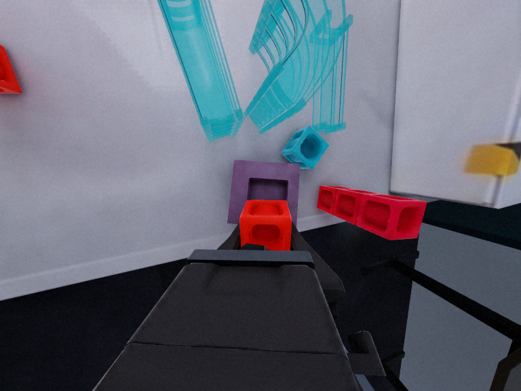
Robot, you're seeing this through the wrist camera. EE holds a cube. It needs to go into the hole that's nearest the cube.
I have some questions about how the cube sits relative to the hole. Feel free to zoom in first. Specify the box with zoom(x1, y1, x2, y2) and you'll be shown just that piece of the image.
zoom(210, 160, 340, 290)
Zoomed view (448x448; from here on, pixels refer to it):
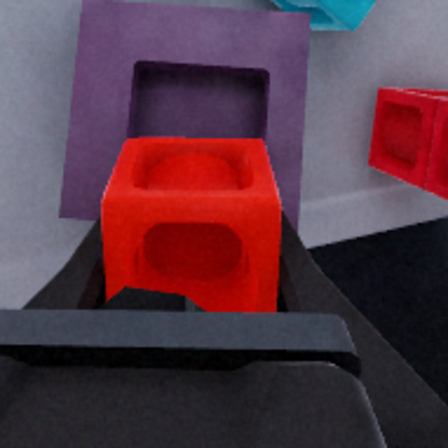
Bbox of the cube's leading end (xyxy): [125, 136, 263, 256]
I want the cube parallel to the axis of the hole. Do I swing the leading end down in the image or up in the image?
Down
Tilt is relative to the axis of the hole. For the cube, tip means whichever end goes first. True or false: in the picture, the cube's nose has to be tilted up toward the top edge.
False
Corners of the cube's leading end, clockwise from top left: (125, 136), (263, 136), (258, 256), (131, 254)
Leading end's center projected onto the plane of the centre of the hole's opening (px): (194, 197)
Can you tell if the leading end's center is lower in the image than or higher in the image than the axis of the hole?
Lower
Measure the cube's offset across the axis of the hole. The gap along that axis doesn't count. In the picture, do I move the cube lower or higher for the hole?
Move it higher in the picture.
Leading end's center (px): (194, 198)
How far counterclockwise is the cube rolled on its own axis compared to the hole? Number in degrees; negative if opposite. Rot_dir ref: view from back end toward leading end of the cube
+4
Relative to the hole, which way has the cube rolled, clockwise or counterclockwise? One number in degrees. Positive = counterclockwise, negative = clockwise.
+4
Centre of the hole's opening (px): (196, 132)
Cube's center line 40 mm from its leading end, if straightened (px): (192, 203)
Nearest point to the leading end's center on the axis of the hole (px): (196, 129)
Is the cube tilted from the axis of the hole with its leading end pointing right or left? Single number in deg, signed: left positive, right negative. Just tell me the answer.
-1
